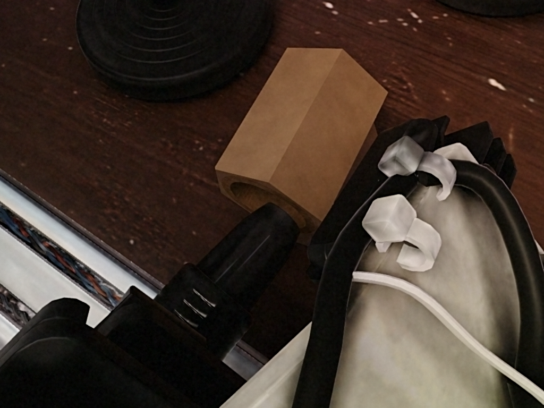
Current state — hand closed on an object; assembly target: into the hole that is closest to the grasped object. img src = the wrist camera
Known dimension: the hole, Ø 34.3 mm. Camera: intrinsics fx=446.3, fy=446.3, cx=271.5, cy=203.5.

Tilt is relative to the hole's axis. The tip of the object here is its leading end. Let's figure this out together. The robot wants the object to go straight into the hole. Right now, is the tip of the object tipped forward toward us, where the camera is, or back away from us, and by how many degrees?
Forward toward us, 5 degrees.
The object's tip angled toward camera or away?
toward
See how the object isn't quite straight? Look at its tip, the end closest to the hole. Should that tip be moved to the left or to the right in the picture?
Left
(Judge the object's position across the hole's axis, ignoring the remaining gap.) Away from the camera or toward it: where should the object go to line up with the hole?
Away from it
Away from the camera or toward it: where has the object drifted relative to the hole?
Toward it
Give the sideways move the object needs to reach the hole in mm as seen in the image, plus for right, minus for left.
-7.9 mm
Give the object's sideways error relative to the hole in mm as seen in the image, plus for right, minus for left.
+7.9 mm
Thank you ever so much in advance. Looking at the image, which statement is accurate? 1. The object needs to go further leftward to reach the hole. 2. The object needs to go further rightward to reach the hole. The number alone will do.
1
